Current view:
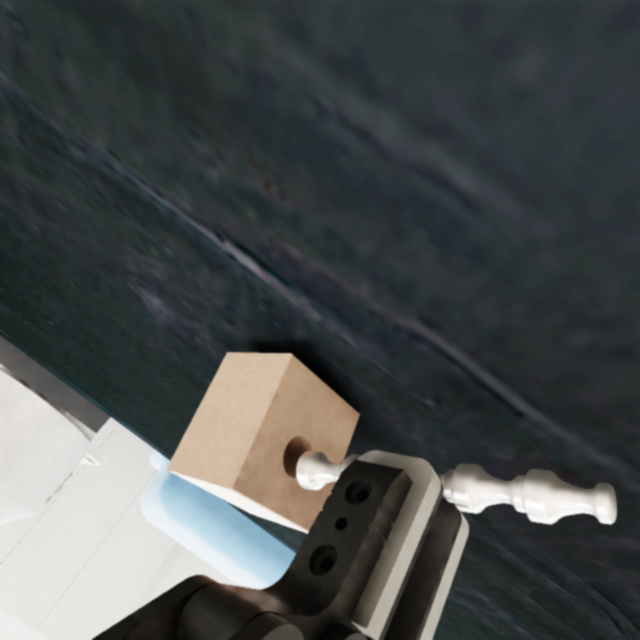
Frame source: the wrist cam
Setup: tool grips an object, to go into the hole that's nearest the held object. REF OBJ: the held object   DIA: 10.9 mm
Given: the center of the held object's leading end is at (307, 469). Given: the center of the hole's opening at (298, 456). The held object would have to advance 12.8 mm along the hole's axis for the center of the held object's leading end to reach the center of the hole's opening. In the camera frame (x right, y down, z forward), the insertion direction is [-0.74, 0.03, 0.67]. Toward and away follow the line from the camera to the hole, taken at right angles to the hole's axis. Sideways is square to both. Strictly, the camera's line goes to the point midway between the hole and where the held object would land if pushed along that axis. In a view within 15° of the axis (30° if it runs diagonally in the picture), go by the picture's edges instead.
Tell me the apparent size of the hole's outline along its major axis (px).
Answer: 43 px

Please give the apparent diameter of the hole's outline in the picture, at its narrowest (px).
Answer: 28 px

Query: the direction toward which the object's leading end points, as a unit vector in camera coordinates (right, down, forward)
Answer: [-0.77, 0.10, 0.63]

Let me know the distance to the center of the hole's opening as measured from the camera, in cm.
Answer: 17.2 cm

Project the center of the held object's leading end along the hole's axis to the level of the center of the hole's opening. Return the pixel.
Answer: (278, 462)

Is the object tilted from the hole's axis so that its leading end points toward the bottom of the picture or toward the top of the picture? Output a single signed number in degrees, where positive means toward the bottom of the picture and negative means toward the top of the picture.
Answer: 5

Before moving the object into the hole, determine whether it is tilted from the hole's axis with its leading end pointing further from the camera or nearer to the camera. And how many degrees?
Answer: Nearer, 1 degree

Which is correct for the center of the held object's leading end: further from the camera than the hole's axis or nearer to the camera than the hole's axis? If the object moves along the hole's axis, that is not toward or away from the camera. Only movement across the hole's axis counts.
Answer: Nearer

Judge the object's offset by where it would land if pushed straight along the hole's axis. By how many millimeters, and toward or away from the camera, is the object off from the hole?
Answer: 8.4 mm toward the camera.
